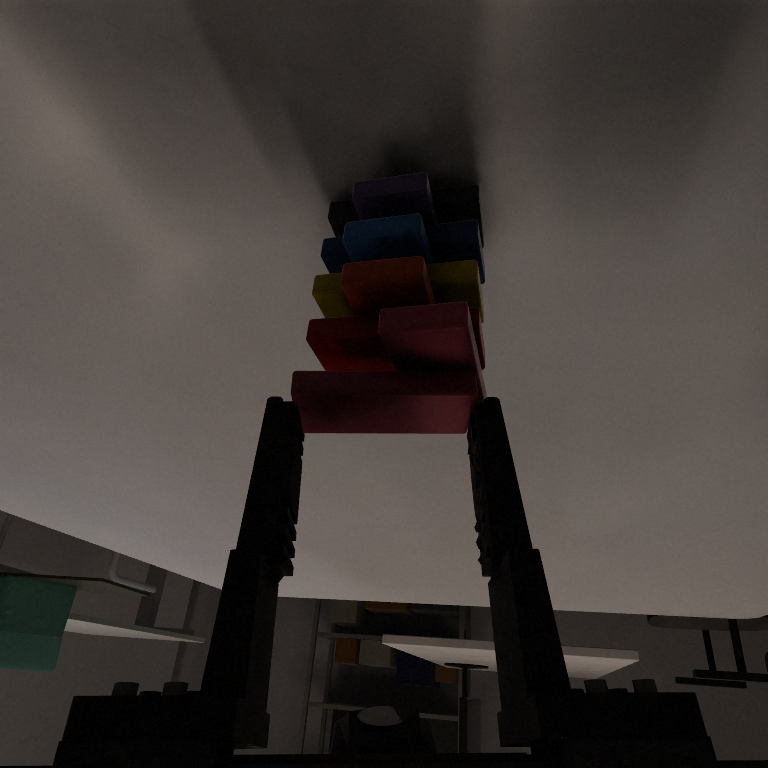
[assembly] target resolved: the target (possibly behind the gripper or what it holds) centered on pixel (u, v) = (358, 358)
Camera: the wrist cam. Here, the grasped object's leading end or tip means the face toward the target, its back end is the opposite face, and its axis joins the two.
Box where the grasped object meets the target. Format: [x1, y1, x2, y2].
[220, 210, 520, 510]
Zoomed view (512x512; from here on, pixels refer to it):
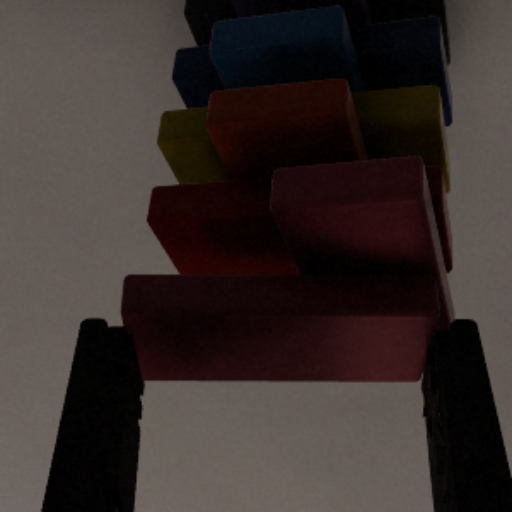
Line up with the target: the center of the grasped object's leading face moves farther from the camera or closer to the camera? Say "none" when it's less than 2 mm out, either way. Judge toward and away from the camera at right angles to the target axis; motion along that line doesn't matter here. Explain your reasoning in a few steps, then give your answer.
Leading end at (279,310), target at (236,253)
Gap along the axis ≈ 9.7 mm
Pushed straight on, it lands at (284,253)
Its miss has a component of 4.7 px closer to the camera
Scale that way ≈ 3.38 px/mm
Offset = 4.7 / 3.38 = 1.4 mm
Answer: none
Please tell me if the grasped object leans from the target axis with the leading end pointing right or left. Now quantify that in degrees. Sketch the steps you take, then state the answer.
Leading end at (279,310)
10 mm back along its center line: (279,370)
If it were straight, that would be at (273,373)
The difference has a component of 5.4 px right
At about 7.13 px/mm, that's 5.4 / 7.13 = 0.8 mm
Its back end leans asin(0.8 / 10) = 5° that way, so its leading end points left
Answer: 5° left
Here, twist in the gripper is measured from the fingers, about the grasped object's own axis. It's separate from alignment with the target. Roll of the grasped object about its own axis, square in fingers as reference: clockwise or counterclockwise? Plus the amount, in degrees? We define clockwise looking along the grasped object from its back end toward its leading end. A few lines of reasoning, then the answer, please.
Across its leading end, its midline runs from (131,309) to (426,311)
Square in the fingers, that would run from (131,310) to (426,311)
So it's rolled about 0°
Answer: 0°
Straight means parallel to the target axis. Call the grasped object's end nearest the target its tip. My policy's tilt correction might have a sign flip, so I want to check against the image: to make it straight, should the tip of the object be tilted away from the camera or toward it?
The tip should be tilted toward the camera.
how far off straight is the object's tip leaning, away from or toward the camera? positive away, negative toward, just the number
+5°
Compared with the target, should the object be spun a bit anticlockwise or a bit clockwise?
anticlockwise
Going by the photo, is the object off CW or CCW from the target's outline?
It's off 14° CW.
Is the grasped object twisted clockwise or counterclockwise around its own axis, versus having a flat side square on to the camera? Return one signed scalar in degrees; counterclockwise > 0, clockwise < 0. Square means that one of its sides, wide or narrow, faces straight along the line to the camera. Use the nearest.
-1
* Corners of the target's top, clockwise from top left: (141,221), (296,211), (323,281), (184,288)
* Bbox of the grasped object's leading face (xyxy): [123, 271, 436, 345]
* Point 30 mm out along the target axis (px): (214,441)
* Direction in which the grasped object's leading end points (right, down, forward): [-0.01, -0.84, 0.55]
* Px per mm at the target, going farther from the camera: 3.4
